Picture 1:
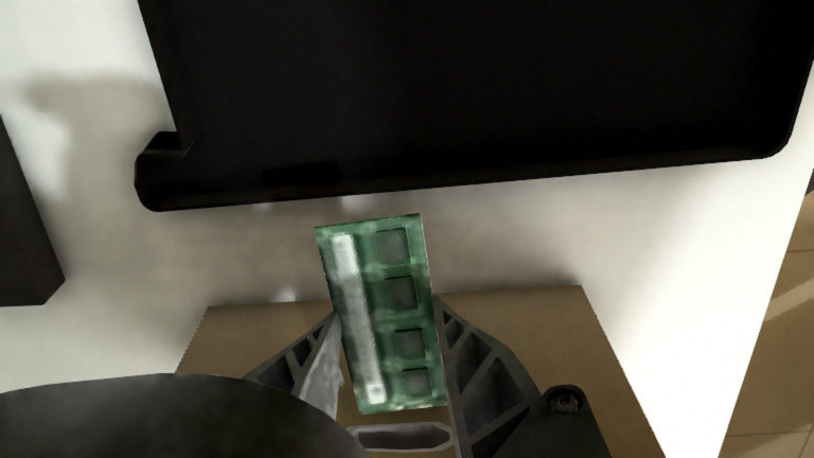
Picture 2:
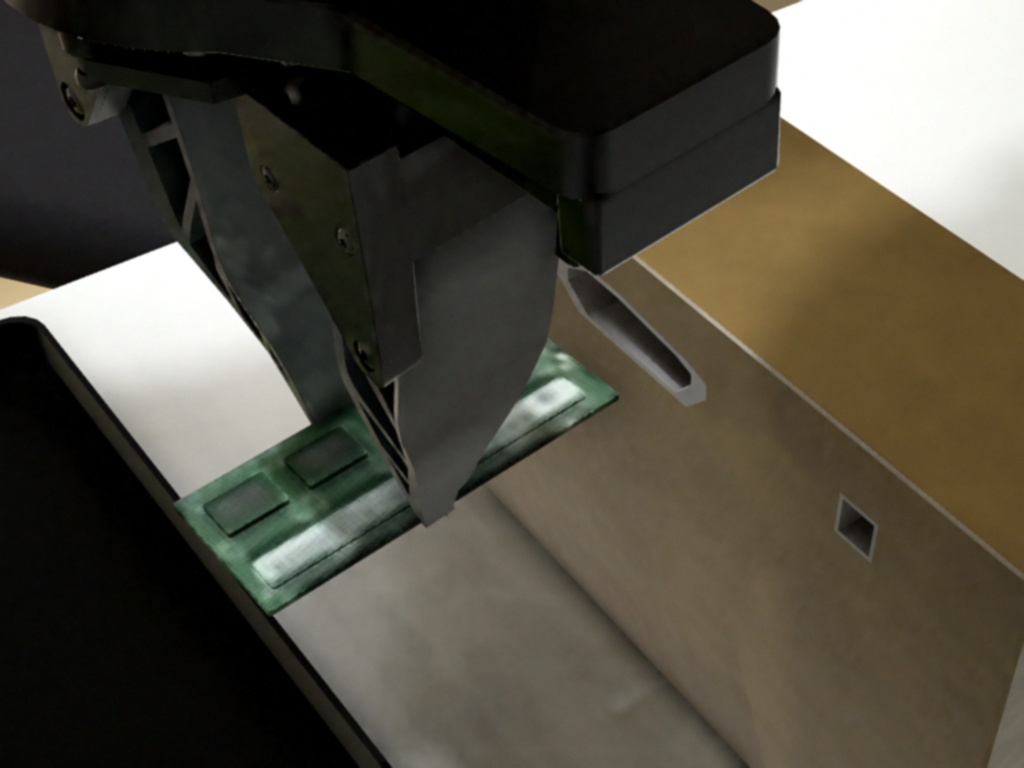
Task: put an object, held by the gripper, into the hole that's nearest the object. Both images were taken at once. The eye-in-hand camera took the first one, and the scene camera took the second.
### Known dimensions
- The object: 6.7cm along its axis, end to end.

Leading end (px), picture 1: (403, 409)
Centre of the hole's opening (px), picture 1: (397, 437)
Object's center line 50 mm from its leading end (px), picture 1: (377, 275)
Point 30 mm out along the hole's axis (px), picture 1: (389, 370)
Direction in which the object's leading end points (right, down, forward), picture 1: [0.14, 0.89, 0.44]
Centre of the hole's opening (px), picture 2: (626, 328)
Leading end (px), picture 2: (564, 352)
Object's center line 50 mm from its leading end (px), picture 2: (312, 502)
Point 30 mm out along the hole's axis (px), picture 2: (475, 397)
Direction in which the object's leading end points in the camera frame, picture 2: [0.78, -0.47, 0.41]
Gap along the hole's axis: 10.7 mm
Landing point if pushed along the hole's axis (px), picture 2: (616, 328)
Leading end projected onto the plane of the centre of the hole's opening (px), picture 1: (406, 431)
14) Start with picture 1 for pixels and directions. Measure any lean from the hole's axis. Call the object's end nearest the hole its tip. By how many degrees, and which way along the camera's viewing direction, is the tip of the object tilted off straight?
4.1° toward the camera
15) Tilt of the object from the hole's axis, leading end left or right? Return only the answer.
Right
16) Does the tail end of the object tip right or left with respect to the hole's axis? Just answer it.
Left
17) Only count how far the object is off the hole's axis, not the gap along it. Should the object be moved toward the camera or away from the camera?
toward the camera
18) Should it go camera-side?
Yes.
